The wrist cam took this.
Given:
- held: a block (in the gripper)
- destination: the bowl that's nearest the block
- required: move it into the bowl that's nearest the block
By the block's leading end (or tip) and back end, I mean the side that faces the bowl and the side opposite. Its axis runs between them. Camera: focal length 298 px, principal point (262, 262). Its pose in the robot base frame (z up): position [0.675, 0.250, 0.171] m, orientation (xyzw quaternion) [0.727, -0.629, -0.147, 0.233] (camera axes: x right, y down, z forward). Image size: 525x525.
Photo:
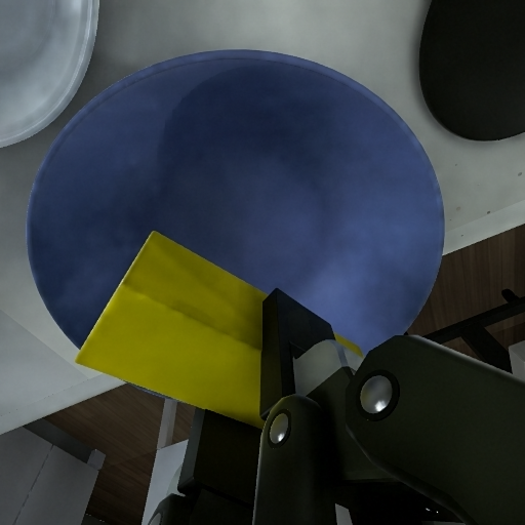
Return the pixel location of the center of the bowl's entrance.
(247, 290)
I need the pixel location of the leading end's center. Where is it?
(248, 322)
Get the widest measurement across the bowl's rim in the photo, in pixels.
408 px
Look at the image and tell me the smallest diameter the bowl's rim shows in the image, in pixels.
344 px
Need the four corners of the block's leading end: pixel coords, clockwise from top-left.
(153, 228), (359, 345), (313, 385), (113, 293)
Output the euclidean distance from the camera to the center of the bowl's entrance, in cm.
13.0 cm
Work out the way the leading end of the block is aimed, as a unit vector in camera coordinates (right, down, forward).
[-0.08, -0.50, 0.86]
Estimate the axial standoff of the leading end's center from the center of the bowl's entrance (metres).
0.0290 m
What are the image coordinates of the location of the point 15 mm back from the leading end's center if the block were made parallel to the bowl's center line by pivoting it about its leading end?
(250, 357)
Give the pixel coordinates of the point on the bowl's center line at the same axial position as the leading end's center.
(250, 340)
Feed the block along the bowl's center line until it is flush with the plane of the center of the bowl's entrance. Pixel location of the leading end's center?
(245, 274)
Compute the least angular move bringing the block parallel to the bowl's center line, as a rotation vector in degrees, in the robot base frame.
[0, -2, 0]
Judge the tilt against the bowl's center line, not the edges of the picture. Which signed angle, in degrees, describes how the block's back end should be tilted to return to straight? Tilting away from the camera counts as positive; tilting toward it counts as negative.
+2°
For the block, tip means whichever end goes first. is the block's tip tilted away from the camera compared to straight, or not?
yes
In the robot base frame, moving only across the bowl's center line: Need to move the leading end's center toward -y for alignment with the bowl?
yes
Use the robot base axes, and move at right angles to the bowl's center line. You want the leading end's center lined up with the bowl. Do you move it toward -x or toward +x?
-x
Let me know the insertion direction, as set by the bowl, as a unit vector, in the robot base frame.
[0.00, 0.00, -1.00]
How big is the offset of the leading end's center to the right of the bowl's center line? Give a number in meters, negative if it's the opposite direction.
-0.0002
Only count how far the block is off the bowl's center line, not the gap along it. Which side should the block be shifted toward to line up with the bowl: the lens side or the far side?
the far side
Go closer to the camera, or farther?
Farther.
